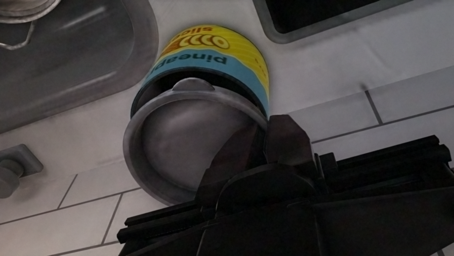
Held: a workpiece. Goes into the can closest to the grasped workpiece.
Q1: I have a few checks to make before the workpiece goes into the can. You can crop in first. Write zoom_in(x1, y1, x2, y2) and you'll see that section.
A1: zoom_in(120, 0, 350, 230)
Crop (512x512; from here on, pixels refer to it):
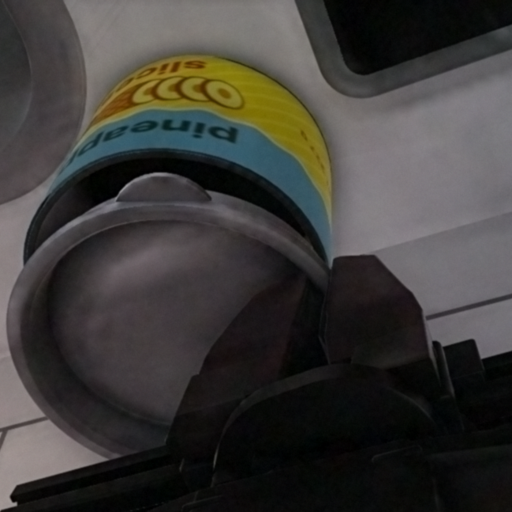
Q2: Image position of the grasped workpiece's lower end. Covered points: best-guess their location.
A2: (187, 319)
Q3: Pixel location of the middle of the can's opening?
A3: (175, 290)
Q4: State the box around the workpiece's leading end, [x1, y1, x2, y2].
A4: [41, 186, 337, 427]
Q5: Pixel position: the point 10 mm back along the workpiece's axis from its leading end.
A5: (181, 351)
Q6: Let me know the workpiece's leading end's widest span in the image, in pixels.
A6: 299 px
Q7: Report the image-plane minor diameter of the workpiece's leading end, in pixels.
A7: 237 px
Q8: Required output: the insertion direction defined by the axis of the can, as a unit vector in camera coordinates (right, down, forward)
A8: [0.09, -0.58, 0.81]
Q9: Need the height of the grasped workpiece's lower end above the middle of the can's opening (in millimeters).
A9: 9.1 mm
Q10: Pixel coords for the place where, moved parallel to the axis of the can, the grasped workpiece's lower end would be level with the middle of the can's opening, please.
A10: (193, 292)
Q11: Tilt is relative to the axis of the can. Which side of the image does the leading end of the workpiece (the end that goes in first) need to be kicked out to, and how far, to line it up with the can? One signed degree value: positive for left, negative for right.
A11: -2°
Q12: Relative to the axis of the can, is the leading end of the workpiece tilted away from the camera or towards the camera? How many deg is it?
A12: 0 deg
